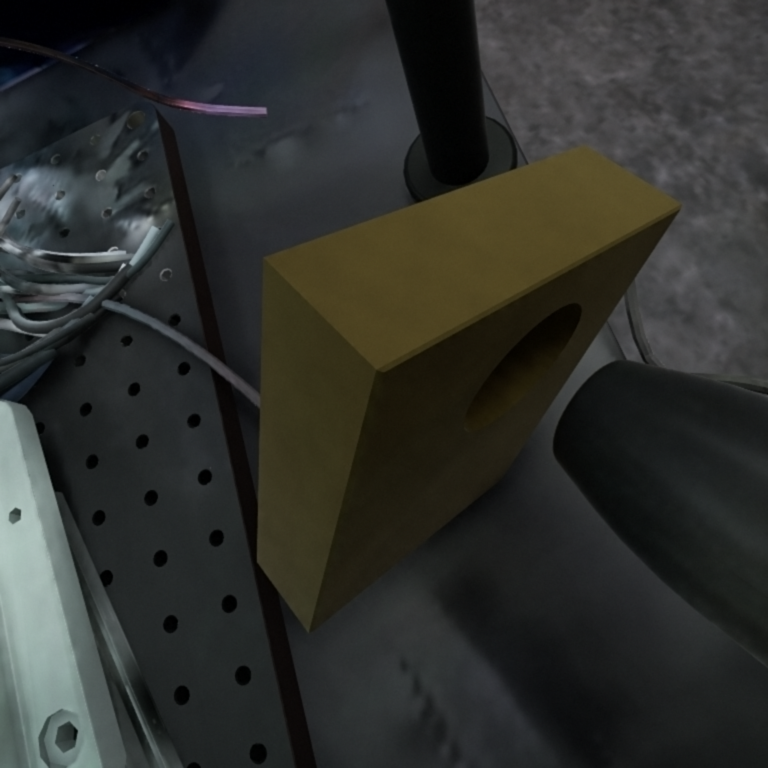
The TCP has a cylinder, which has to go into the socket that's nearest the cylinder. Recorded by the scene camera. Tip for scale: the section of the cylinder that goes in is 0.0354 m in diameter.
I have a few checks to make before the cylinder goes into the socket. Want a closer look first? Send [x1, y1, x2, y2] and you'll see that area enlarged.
[370, 190, 760, 580]
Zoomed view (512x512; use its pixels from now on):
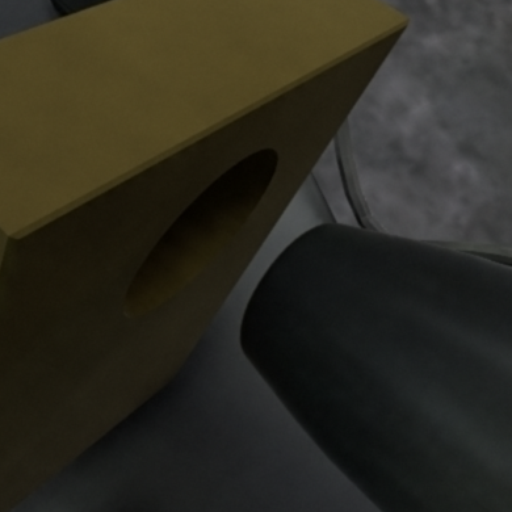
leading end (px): (285, 287)
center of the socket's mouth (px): (201, 237)
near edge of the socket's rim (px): (176, 218)
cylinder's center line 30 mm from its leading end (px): (470, 404)
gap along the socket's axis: 17 mm
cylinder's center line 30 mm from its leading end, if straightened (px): (450, 426)
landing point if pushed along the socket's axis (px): (208, 221)
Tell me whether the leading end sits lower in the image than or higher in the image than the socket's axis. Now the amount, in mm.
higher, 3 mm
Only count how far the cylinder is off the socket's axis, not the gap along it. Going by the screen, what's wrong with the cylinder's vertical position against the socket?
It's high
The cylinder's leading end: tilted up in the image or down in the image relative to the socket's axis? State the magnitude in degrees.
down, 7.5°
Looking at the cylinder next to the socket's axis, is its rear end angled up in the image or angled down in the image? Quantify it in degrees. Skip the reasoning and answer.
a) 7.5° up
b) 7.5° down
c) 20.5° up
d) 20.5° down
a
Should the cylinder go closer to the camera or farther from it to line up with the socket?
Farther
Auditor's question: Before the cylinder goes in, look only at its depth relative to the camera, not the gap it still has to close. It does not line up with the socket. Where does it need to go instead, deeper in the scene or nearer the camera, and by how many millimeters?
Deeper in the scene, 4 mm
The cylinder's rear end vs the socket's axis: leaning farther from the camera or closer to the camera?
closer
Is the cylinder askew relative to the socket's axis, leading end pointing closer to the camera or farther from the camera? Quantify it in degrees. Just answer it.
farther, 13.1°
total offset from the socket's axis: 5 mm
